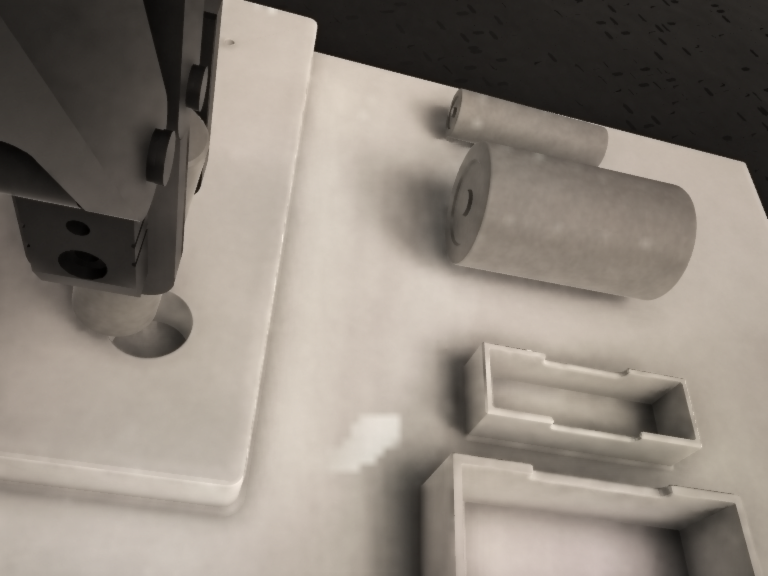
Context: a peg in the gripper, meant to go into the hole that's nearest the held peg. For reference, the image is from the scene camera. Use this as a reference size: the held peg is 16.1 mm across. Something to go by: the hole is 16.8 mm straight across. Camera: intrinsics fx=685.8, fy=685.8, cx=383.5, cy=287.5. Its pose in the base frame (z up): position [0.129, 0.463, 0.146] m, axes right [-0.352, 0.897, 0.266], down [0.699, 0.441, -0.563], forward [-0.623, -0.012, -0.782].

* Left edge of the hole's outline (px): x=104, y=323

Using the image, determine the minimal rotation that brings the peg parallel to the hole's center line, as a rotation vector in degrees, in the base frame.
[8, 4, 0]
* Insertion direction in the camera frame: [-0.27, 0.56, 0.78]
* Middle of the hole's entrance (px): x=149, y=321
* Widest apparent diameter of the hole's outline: 87 px
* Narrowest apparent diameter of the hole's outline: 69 px

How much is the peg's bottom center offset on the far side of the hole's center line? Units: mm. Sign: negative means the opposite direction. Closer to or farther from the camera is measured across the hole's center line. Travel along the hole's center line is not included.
3.4

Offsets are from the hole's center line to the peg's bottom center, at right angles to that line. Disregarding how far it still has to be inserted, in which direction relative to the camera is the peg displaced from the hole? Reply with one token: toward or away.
away

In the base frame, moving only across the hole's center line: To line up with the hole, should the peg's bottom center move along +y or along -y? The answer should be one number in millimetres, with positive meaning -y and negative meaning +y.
-7.2
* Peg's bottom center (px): x=115, y=302
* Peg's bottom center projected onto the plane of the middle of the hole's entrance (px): x=115, y=308
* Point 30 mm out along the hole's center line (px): x=149, y=228

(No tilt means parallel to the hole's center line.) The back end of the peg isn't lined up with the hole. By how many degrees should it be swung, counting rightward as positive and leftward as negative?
-9°

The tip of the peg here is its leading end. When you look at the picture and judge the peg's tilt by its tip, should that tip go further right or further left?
The tip should go further right.
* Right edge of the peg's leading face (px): x=157, y=304
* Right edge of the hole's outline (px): x=192, y=318
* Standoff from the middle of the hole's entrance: 2.1 mm
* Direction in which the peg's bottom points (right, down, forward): [-0.41, 0.54, 0.74]

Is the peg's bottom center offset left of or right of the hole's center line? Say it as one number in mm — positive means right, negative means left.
-6.4
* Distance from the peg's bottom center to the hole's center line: 7.2 mm
